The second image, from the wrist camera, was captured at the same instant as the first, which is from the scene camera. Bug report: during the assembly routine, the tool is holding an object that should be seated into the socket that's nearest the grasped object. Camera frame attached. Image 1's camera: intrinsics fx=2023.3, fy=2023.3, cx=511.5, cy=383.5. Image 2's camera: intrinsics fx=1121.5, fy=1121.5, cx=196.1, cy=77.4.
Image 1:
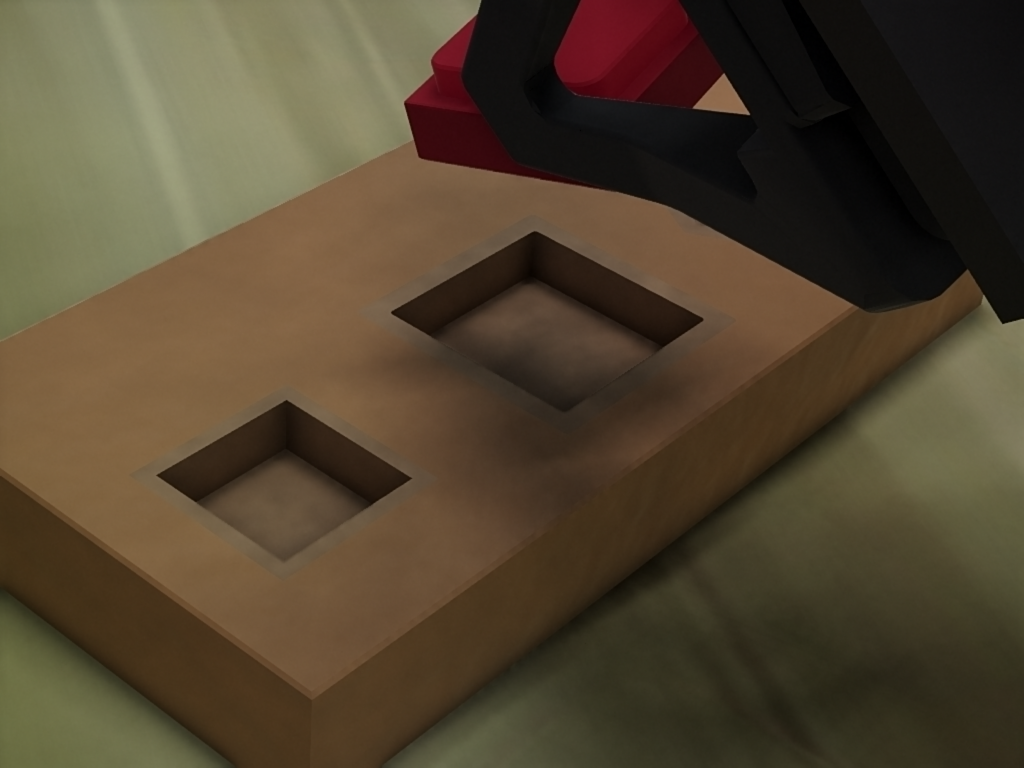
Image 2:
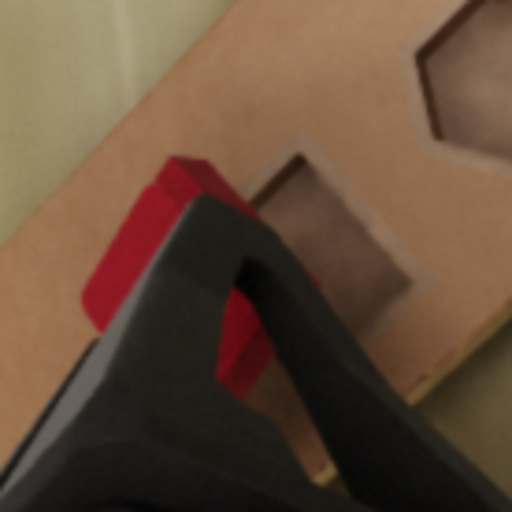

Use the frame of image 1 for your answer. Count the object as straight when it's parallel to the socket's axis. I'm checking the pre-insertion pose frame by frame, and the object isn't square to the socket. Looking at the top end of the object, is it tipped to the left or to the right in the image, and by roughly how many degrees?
To the left, about 16.1°

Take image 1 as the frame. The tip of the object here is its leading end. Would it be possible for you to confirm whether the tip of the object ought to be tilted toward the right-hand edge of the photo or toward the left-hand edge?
It ought to be tilted toward the left-hand edge.

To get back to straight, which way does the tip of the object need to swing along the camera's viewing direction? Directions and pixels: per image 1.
Toward the camera

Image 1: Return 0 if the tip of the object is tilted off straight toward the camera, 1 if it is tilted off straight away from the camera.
1

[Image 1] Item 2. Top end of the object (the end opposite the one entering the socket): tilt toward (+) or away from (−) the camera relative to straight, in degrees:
2.7°

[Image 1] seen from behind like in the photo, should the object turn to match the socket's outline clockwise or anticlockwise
clockwise

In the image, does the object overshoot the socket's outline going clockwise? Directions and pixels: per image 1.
No.

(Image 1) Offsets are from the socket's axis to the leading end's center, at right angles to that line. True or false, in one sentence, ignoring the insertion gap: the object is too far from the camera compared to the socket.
False, it is not too far from the camera.

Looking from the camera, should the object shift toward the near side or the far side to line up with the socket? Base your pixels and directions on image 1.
Far side

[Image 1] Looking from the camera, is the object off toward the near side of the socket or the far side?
Near side

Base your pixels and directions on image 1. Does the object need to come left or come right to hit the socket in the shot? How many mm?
Left, 0.8 mm

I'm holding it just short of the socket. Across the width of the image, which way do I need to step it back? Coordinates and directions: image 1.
To the left.

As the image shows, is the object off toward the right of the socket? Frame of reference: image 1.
Yes
